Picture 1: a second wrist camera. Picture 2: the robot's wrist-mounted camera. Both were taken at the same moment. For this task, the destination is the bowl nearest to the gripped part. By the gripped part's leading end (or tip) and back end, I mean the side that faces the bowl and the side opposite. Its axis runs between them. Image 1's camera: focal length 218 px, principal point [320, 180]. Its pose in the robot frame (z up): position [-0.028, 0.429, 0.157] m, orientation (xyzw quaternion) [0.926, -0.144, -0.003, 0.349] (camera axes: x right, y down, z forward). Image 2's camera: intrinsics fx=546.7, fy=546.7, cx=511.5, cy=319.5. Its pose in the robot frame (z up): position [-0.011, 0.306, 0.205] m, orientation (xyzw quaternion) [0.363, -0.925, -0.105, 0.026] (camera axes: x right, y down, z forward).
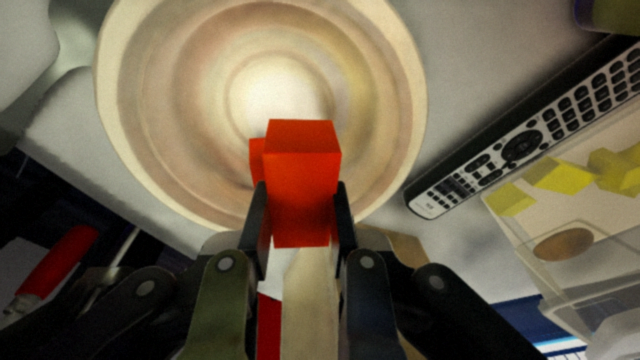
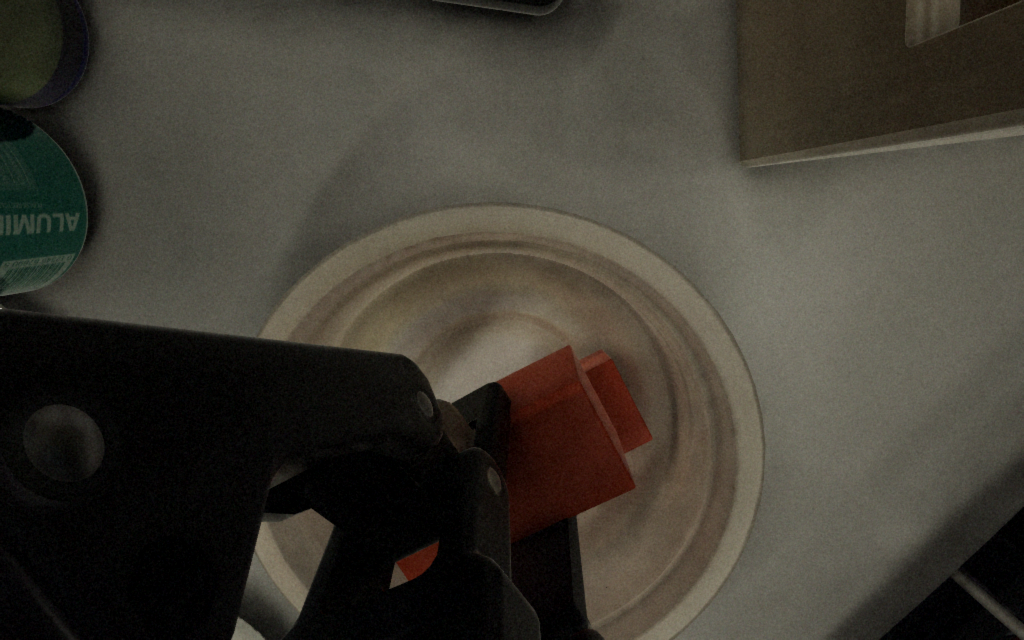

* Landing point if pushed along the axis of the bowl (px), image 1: [300, 168]
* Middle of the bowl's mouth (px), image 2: [492, 475]
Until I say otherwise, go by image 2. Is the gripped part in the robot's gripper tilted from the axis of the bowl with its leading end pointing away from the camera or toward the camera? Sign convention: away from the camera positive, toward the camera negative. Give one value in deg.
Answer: -1
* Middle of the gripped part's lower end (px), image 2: [498, 435]
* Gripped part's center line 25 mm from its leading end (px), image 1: [302, 203]
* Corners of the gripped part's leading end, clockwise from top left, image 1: [268, 118], [332, 119], [323, 207], [277, 208]
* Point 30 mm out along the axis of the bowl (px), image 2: [484, 538]
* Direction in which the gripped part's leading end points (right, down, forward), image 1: [-0.09, -0.64, 0.77]
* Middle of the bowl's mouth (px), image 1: [280, 155]
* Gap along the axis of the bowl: 0.002 m
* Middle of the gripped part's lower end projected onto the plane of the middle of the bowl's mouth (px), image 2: [499, 432]
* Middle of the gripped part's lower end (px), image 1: [301, 170]
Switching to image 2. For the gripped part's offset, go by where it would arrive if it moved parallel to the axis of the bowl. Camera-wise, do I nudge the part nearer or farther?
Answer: farther
